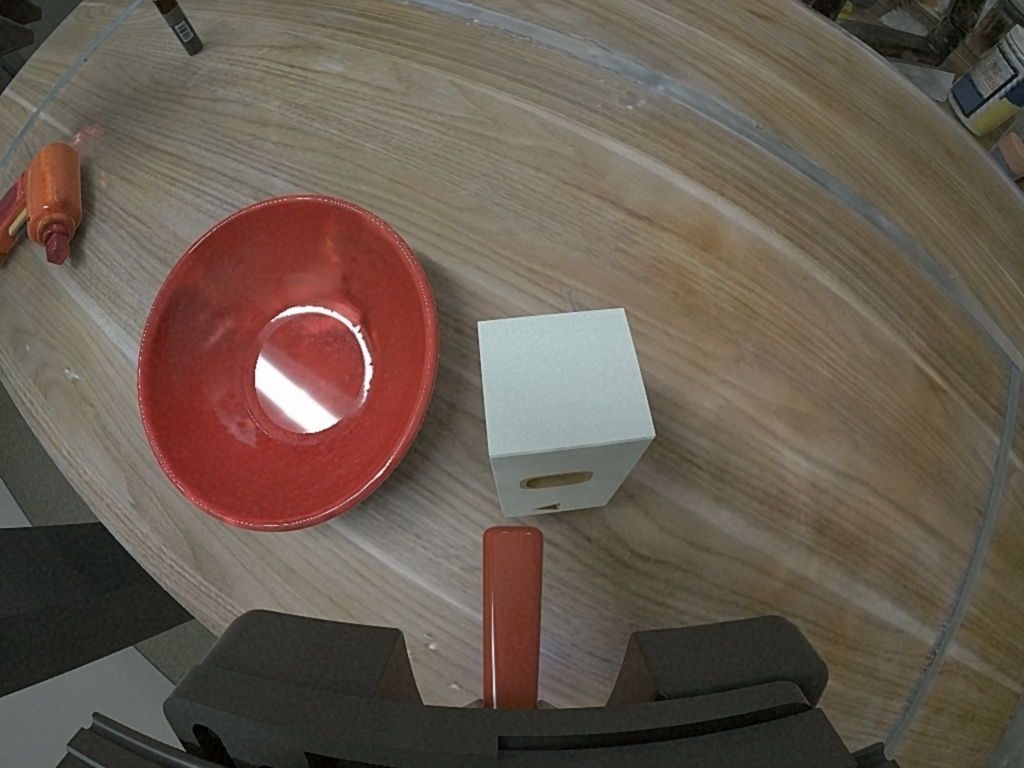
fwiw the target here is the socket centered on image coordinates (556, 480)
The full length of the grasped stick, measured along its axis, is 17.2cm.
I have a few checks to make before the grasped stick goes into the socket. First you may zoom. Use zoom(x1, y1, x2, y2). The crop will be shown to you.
zoom(360, 398, 730, 768)
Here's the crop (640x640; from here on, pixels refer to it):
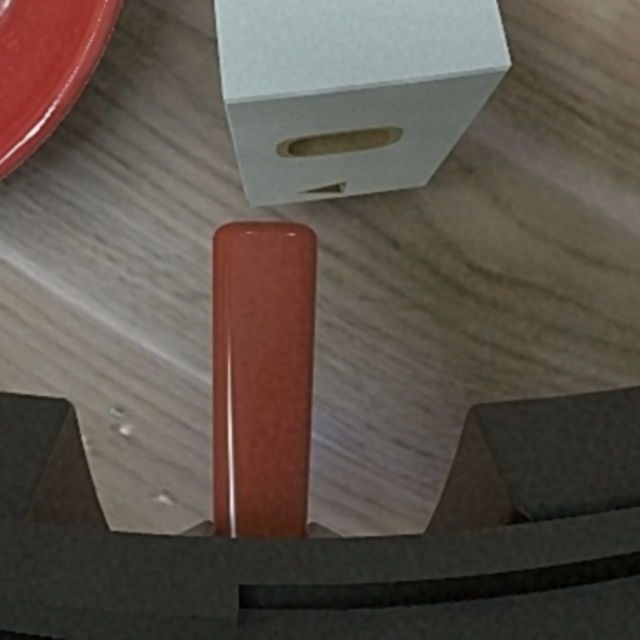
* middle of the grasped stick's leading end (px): [265, 223]
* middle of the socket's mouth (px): [339, 143]
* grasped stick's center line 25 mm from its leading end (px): [263, 350]
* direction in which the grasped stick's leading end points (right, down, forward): [0.02, -0.87, 0.49]
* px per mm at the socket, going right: 5.0
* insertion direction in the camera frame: [-0.10, -0.89, 0.45]
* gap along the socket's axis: 15 mm
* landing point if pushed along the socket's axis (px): [257, 150]
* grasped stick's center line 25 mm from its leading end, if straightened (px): [279, 350]

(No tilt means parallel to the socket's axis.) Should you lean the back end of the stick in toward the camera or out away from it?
away

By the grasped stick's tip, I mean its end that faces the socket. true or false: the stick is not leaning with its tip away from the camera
false

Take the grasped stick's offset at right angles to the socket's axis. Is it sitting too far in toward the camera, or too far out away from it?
Too far in toward the camera

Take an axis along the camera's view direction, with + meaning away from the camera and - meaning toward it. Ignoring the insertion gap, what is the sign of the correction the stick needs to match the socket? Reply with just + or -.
+

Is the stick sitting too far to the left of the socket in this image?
Yes

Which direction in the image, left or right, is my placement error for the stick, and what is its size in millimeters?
Left, 16 mm
